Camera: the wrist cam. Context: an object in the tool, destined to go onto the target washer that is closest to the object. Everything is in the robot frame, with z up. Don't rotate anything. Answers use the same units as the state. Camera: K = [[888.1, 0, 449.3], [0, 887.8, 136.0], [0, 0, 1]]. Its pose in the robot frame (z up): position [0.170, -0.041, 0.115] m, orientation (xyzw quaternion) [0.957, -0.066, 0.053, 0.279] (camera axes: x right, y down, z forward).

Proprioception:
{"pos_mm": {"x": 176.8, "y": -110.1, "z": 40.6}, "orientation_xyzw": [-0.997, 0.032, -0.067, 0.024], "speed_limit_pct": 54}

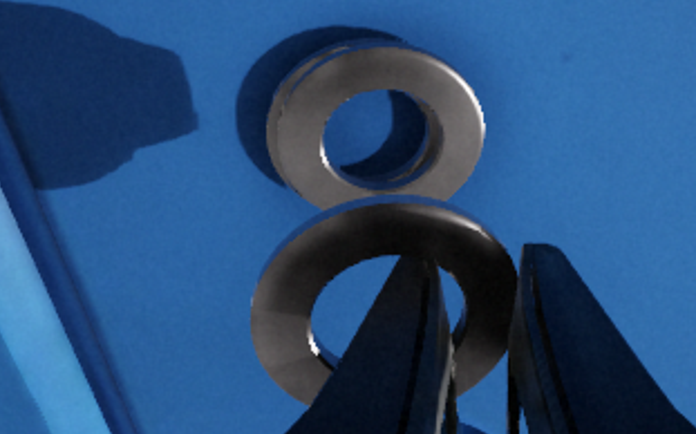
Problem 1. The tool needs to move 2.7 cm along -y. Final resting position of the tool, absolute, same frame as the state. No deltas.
{"x": 176.8, "y": -137.1, "z": 40.6}
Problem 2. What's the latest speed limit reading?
54%
